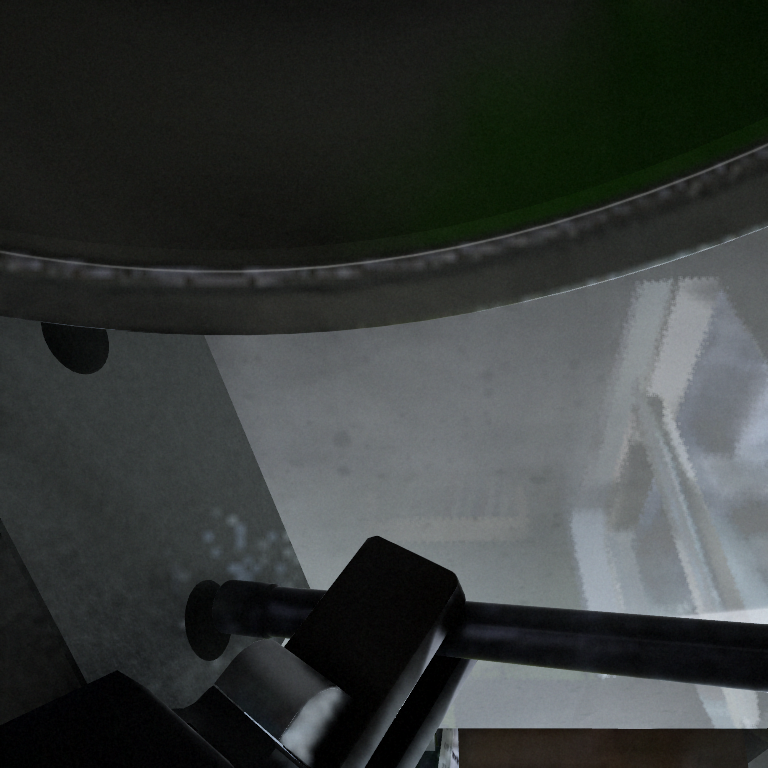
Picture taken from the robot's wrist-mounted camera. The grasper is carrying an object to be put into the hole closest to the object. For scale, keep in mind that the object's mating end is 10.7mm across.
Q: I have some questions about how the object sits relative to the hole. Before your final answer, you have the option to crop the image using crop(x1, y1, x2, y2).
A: crop(130, 530, 320, 720)
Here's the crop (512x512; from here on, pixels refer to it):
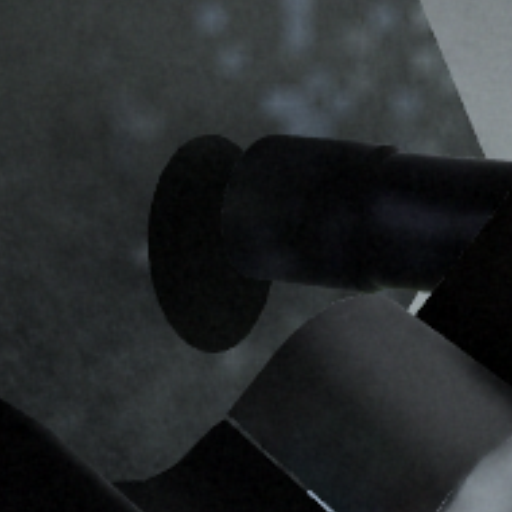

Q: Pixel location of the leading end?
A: [261, 204]

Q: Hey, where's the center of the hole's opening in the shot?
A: [214, 241]

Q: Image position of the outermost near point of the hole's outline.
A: [147, 254]

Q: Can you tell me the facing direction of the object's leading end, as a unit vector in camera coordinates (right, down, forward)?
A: [-0.93, 0.04, 0.37]

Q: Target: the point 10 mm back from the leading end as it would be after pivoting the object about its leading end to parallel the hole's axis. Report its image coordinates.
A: [370, 184]

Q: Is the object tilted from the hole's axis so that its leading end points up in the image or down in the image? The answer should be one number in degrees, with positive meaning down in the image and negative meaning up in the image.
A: -13

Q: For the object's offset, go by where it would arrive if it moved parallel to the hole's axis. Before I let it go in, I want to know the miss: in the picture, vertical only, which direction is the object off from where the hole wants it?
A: Up

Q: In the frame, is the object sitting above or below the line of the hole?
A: Above

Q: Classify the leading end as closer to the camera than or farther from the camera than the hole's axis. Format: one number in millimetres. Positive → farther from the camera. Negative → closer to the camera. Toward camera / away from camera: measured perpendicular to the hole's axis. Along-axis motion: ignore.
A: +2.3

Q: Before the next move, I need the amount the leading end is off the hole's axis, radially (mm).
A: 3.1 mm
